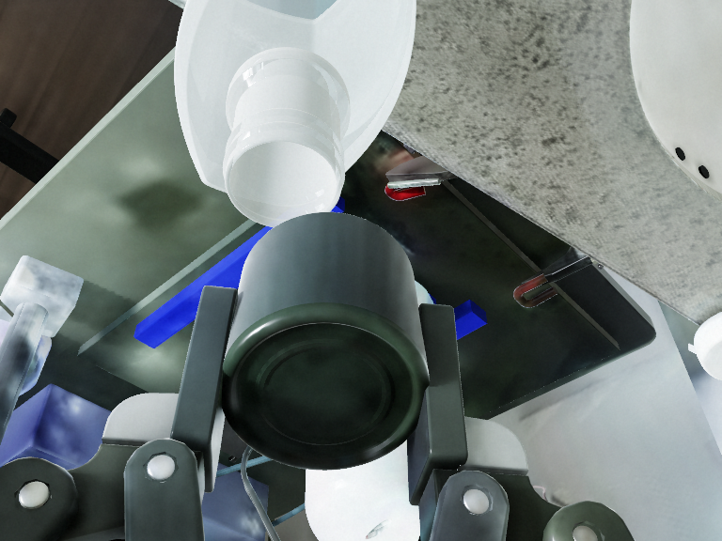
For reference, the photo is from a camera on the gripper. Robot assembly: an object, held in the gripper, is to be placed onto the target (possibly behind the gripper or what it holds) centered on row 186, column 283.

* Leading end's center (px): (328, 287)
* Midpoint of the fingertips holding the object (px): (327, 318)
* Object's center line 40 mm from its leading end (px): (324, 396)
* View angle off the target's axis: 39°
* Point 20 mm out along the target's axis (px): (279, 232)
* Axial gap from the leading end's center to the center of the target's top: 49.2 mm
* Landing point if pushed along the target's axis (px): (329, 162)
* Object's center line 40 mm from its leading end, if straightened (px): (325, 431)
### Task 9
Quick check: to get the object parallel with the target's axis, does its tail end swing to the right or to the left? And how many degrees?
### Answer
Right, 1°
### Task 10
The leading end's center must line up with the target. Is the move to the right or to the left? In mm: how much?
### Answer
Left, 13.1 mm
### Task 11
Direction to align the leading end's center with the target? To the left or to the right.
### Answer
Left
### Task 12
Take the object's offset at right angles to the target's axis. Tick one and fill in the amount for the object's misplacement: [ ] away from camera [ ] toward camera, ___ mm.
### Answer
Toward camera, 9.6 mm
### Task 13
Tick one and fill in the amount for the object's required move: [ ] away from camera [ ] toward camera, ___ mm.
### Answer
Away from camera, 9.6 mm
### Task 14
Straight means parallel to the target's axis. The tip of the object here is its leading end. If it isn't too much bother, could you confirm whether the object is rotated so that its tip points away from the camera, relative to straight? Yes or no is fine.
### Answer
Yes
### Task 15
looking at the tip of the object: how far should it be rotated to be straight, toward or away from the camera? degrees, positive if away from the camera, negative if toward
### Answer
-15°
